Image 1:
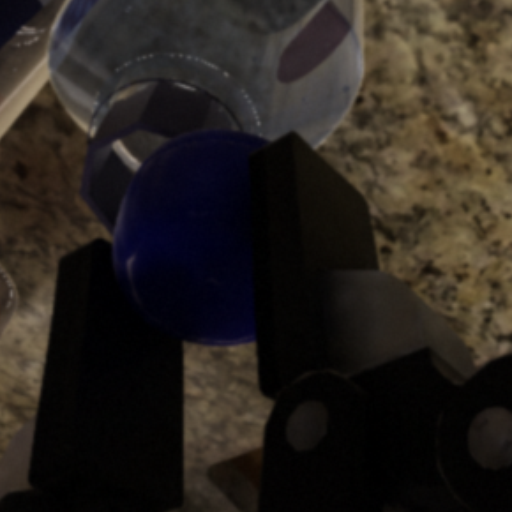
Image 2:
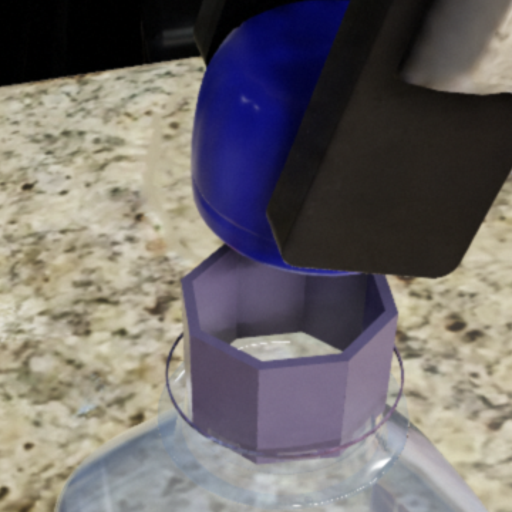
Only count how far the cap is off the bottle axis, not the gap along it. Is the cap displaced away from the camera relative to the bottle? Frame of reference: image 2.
Yes
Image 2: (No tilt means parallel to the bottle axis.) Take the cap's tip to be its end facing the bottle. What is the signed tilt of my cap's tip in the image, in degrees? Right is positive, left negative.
-5°
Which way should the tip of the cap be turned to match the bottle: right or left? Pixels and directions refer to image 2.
Right
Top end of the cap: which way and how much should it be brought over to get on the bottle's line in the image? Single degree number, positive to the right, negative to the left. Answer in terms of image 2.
-5°
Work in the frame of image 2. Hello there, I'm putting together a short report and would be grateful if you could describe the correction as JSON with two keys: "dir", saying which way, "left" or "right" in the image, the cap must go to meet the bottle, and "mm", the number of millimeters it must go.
{"dir": "left", "mm": 2.9}
